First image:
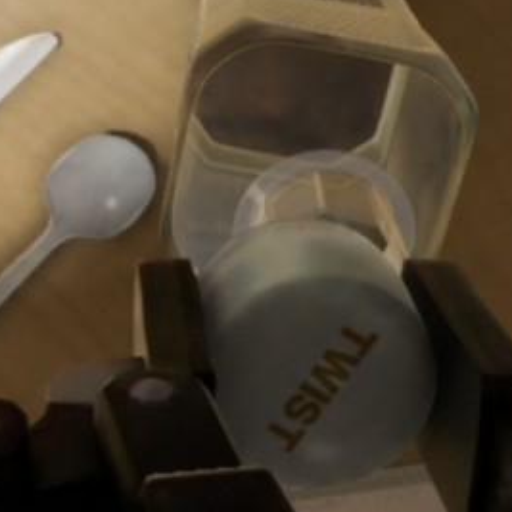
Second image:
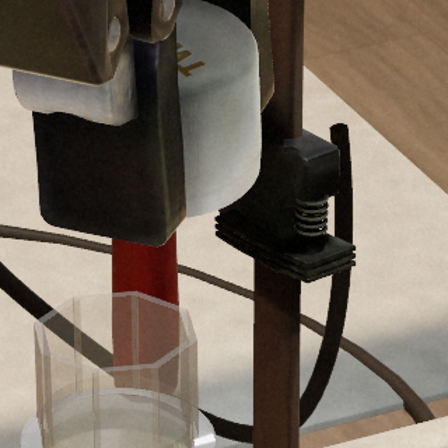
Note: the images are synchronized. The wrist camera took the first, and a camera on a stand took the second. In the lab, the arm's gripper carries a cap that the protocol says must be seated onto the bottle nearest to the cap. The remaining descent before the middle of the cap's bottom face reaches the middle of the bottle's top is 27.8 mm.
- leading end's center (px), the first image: [293, 324]
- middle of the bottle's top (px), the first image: [330, 280]
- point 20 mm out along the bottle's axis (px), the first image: [339, 334]
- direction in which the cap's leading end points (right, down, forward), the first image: [0.00, -0.27, 0.96]
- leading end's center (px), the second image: [160, 160]
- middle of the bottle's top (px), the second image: [114, 331]
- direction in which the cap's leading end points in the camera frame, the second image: [0.01, 0.79, 0.61]
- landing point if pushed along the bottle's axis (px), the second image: [162, 315]
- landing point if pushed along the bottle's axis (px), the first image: [286, 250]

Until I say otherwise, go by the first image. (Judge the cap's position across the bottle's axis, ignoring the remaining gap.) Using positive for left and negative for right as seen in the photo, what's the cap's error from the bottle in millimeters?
+6 mm

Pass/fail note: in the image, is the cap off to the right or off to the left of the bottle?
Off to the left

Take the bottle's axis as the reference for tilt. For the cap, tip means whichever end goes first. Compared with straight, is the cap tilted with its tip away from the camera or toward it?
It's tilted with its tip away from the camera.

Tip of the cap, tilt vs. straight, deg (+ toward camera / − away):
-3.3°

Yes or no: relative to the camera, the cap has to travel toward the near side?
No

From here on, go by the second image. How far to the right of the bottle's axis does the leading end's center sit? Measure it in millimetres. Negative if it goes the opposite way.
8

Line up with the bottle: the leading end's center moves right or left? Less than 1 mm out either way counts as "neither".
left
